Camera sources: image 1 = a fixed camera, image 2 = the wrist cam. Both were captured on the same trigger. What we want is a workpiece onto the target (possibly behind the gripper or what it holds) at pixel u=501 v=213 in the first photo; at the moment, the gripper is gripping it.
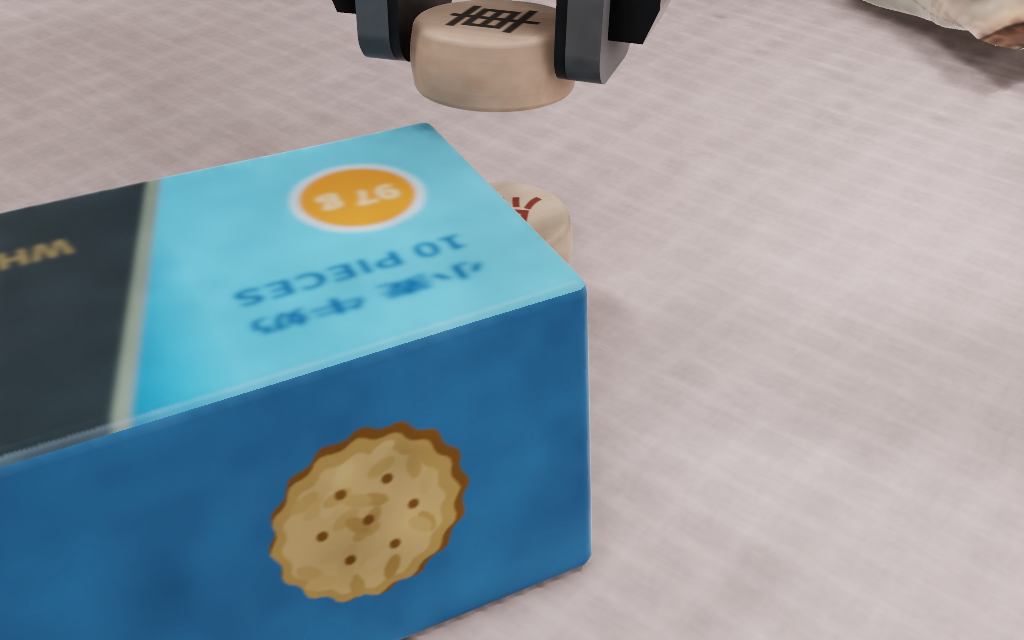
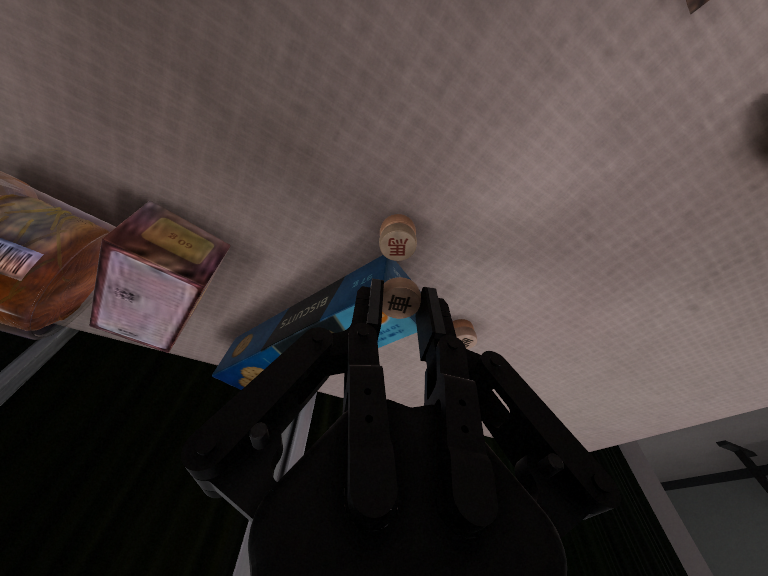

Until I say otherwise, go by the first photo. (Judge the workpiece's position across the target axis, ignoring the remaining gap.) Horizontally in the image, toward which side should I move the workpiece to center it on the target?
The right.

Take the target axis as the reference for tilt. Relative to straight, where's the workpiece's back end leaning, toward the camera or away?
It's leaning away from the camera.

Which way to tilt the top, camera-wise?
Toward the camera.

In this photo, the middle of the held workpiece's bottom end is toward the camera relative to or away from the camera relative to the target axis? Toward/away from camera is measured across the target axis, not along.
Toward

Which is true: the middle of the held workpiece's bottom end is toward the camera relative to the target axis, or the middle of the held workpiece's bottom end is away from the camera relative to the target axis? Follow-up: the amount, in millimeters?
Toward, 12.8 mm
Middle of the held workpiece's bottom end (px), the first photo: (494, 87)
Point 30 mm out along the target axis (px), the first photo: (502, 54)
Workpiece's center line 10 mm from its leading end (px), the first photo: (494, 22)
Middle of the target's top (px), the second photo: (398, 246)
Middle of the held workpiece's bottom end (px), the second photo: (399, 293)
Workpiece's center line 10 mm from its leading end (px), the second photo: (399, 303)
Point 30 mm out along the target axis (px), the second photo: (399, 276)
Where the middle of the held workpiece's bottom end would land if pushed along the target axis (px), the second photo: (398, 262)
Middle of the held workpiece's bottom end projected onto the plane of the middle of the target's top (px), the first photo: (494, 253)

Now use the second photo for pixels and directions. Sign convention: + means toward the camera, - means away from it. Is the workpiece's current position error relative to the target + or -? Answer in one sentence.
The error is -.

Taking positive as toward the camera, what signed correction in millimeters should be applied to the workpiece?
+12.9 mm
